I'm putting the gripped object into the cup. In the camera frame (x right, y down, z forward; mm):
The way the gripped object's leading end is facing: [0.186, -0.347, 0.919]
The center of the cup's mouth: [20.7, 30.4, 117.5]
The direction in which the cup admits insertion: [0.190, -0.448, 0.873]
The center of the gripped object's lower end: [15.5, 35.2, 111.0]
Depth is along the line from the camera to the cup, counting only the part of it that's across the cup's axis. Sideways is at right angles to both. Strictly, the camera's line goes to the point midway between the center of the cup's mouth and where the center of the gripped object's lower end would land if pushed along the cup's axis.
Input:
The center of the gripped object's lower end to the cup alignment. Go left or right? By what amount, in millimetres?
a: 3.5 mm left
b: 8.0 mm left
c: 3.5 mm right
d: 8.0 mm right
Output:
c

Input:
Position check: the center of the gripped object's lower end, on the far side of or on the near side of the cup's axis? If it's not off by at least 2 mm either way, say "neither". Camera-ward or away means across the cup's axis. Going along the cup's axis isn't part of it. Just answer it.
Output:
neither

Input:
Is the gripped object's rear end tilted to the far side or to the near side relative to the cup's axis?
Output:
Near side

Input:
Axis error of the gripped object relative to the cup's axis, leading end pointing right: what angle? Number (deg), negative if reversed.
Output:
0
